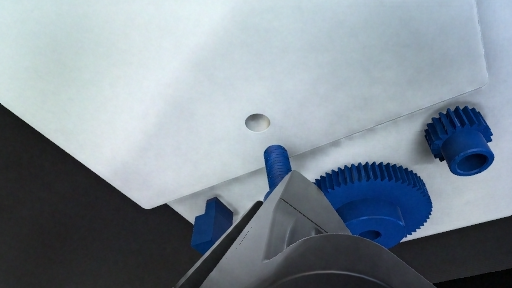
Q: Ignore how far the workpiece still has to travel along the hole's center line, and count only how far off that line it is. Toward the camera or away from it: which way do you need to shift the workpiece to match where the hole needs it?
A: Toward
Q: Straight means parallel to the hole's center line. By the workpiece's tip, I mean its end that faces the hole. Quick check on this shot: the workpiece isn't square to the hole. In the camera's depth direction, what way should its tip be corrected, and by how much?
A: Toward the camera, 6°
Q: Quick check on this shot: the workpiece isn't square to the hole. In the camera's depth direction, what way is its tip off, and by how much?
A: Away from the camera, 6°
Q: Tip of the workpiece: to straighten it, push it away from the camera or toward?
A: Toward
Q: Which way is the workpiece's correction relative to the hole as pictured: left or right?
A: Left
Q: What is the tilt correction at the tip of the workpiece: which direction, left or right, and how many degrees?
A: Right, 6°
